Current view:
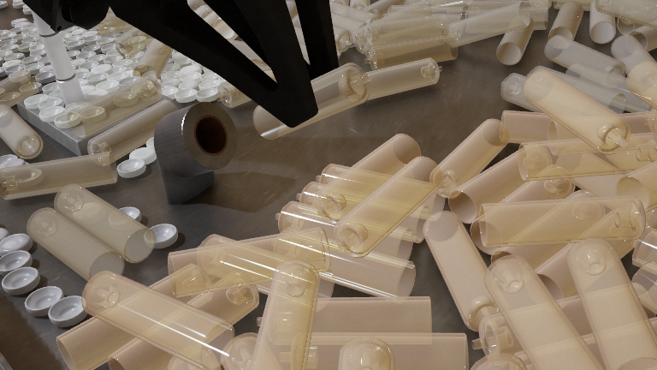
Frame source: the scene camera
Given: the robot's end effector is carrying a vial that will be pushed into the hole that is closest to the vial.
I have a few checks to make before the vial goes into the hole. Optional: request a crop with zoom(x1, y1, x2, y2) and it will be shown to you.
zoom(140, 30, 390, 280)
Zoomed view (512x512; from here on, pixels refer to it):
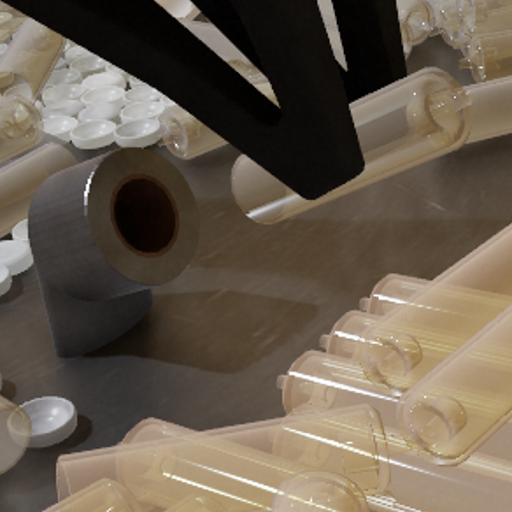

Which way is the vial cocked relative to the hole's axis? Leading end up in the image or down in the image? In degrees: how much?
down, 4.1°

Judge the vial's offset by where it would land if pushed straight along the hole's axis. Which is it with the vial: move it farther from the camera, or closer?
Move it closer to the camera, 7.3 mm.
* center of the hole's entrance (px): [145, 215]
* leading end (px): [259, 188]
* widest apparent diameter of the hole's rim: 76 px
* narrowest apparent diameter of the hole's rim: 59 px
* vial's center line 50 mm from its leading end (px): [449, 105]
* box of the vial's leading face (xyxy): [229, 151, 288, 225]
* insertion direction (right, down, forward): [-0.72, 0.15, 0.67]
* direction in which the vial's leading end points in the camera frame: [-0.69, 0.21, 0.69]
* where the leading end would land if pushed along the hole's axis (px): [175, 215]
